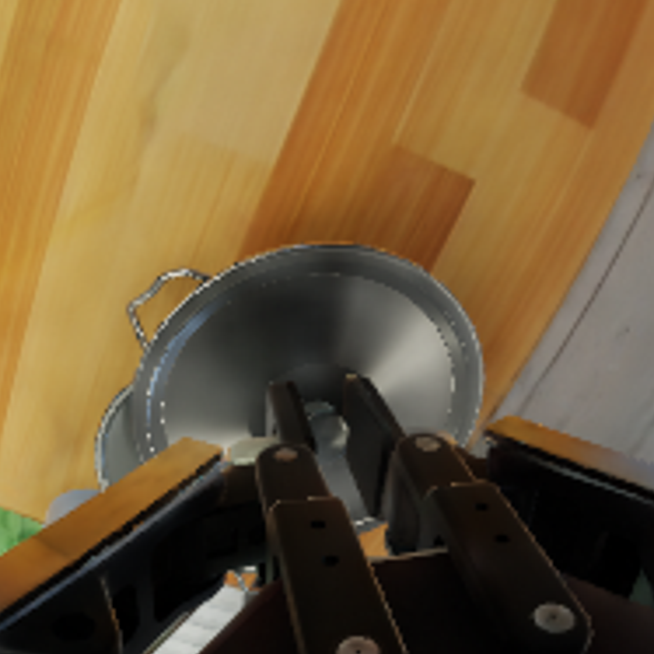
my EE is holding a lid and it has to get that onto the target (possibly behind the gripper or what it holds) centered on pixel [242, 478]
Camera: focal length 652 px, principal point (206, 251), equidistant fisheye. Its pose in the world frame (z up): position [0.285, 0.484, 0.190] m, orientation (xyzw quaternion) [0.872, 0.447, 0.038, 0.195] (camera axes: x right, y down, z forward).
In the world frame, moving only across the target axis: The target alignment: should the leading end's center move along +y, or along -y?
-y
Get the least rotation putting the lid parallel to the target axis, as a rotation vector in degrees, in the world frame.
[8, -2, 0]
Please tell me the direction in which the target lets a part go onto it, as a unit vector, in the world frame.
[0.00, 0.00, -1.00]
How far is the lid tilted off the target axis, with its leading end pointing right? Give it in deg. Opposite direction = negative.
-8
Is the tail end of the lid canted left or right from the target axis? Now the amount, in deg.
right, 8°
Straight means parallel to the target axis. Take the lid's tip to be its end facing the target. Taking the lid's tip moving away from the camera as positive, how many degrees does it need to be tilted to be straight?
-3°
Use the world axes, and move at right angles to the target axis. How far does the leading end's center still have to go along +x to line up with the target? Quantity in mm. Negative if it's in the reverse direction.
+18.5
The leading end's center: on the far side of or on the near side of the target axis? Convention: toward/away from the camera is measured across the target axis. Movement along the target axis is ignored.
near side
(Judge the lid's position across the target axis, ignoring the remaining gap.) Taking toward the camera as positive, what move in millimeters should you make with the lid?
-36.8 mm
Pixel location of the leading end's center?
(312, 411)
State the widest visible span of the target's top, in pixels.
301 px
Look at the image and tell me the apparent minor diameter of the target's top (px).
224 px
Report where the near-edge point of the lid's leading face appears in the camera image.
(319, 240)
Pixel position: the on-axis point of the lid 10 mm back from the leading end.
(318, 432)
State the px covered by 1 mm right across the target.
3.1
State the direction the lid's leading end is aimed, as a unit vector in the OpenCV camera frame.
[-0.02, -0.33, 0.94]
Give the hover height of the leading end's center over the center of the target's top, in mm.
12.6 mm
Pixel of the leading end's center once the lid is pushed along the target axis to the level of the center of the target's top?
(311, 386)
